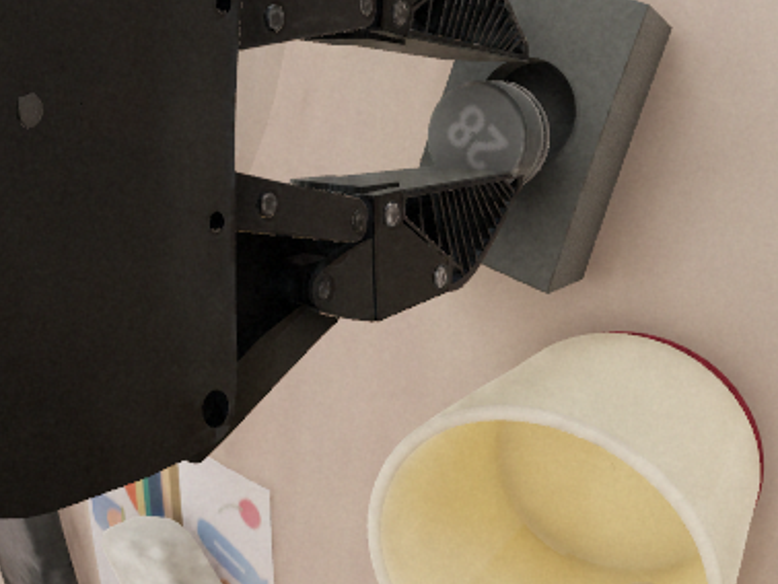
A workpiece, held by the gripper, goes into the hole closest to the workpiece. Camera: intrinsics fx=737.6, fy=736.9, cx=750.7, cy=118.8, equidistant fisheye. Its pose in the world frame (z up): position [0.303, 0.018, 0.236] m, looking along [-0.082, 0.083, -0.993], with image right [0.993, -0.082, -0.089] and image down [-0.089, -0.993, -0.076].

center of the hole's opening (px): (524,111)
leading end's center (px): (499,135)
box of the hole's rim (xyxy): [475, 57, 575, 167]
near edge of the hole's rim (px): (575,120)
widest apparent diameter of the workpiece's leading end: 109 px
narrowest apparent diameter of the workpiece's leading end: 98 px
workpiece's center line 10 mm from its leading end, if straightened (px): (484,133)
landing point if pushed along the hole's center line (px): (513,137)
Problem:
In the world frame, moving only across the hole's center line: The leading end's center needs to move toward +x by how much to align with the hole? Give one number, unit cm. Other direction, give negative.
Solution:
+0.4
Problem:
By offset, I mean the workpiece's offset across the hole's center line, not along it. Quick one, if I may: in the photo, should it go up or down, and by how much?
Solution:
Up, 8 mm
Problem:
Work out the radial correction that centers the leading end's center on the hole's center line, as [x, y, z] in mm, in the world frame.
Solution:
[3.8, 7.3, 0.0]
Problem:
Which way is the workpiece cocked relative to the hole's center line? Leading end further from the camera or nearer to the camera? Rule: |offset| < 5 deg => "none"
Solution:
none
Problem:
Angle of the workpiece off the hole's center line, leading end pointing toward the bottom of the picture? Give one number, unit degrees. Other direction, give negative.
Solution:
-4
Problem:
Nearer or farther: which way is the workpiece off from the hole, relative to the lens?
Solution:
Farther
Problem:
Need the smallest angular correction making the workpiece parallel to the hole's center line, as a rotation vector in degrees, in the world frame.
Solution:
[-4, -1, 0]
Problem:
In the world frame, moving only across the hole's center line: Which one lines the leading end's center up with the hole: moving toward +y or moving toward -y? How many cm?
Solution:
0.7 cm +y
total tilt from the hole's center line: 4 deg
